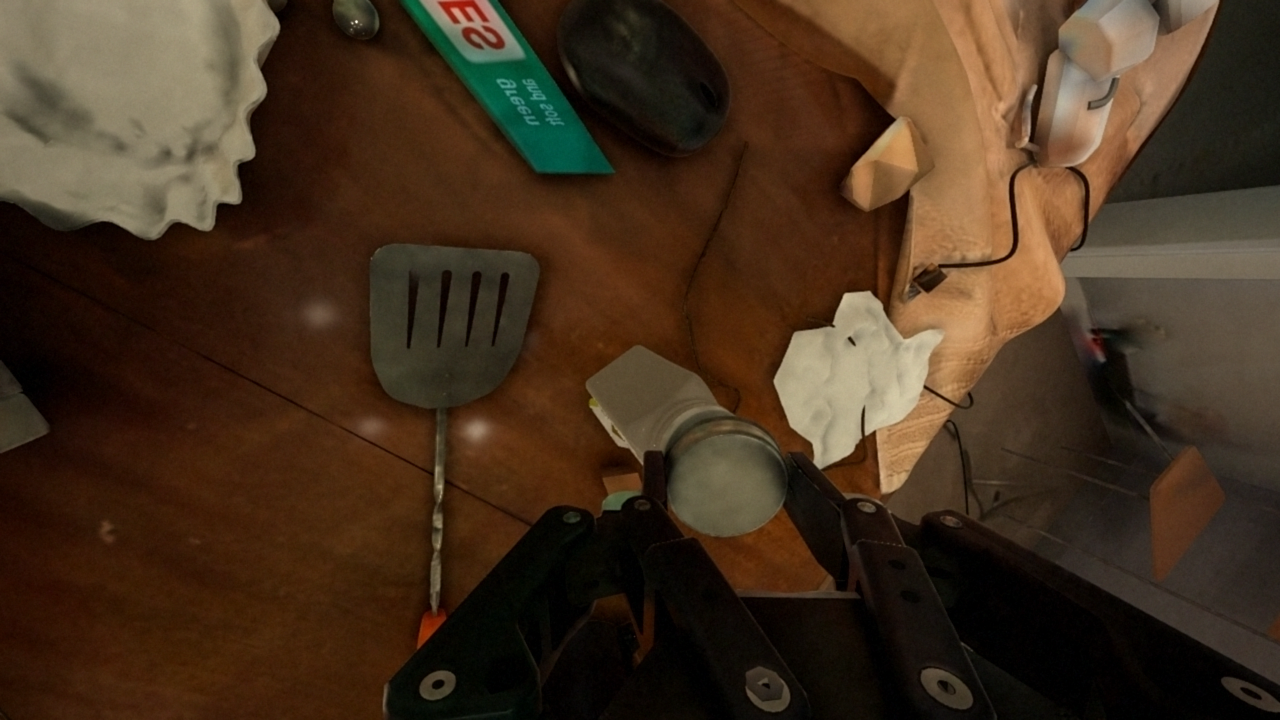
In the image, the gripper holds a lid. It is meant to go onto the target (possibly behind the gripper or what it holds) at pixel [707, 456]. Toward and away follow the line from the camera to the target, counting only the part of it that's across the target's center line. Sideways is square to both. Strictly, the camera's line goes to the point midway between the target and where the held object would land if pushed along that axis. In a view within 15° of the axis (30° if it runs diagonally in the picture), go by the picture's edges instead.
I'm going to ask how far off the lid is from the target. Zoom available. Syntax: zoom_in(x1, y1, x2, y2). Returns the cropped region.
zoom_in(620, 350, 810, 540)
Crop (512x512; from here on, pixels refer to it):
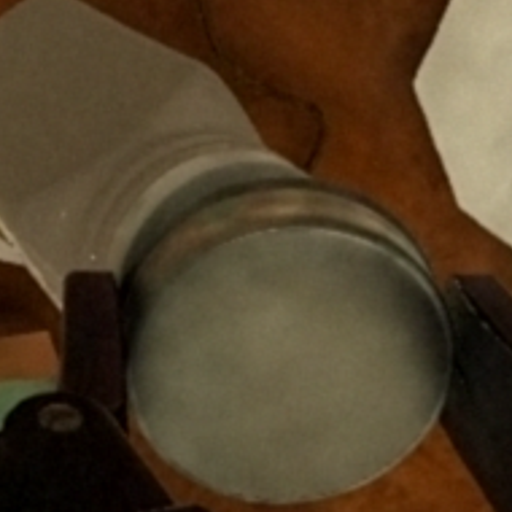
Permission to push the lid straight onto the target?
Not yet. Tilt the lid's back end 18.7 deg toward the top of the picture and 10.2 deg further from the camera, pivoting on its leading end. Then guide it straight on.
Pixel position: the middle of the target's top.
(236, 287)
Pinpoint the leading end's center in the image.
(275, 321)
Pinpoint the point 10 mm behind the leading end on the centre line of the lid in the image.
(288, 365)
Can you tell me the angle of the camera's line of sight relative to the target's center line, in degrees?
37.3 deg
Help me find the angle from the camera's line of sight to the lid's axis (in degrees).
34.4 deg
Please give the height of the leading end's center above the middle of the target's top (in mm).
11.6 mm
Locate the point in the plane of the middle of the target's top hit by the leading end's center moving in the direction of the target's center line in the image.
(234, 287)
